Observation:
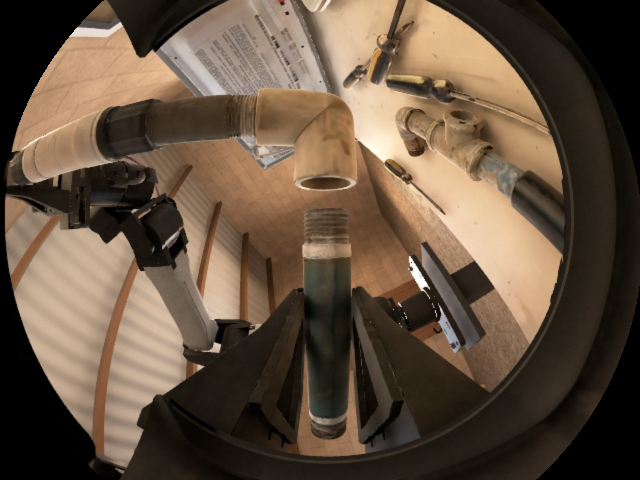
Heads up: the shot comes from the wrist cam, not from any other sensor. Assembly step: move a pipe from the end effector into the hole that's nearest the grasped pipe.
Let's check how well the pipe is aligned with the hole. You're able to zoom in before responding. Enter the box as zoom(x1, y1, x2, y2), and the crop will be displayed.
zoom(200, 150, 430, 380)
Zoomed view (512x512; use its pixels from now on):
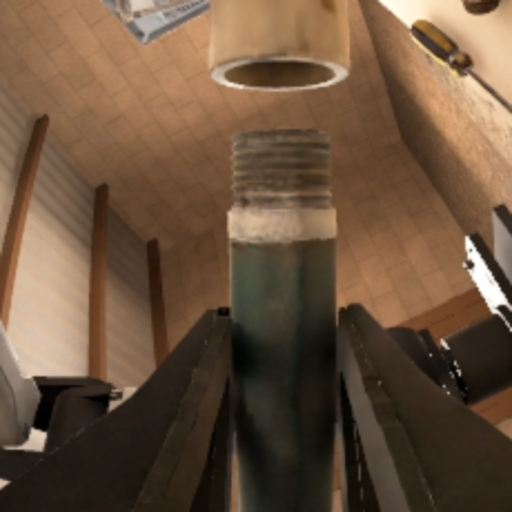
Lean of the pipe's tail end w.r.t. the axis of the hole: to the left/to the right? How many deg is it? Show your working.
Leading end at (280, 136)
50 mm back along its center line: (284, 382)
If it were straight, that would be at (283, 381)
The difference has a component of 1.6 px to the right
At about 4.86 px/mm, that's 1.6 / 4.86 = 0.3 mm
Its tail end leans asin(0.3 / 50) = 0° that way
=> 0°
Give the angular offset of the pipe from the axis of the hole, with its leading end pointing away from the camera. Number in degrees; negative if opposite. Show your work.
If it were straight, the pipe would be seen about 83° from end-on
It's seen about 82° from end-on
Its tail end leans 83 - 82 = 1° nearer to the camera, so its leading end points further from the camera
=> +1
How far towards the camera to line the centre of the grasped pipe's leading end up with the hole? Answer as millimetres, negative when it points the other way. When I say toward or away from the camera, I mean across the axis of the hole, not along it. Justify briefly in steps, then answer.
Leading end at (280, 136), hole at (279, 75)
Gap along the axis ≈ 11.4 mm
Pushed straight in, it lands at (279, 80)
Its miss has a component of 4.3 px further from the camera
Scale that way ≈ 1.2 px/mm
Offset = 4.3 / 1.2 = 3.6 mm
=> +3.6
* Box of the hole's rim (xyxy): [224, 61, 333, 87]
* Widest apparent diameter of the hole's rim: 108 px
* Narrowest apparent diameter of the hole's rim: 26 px
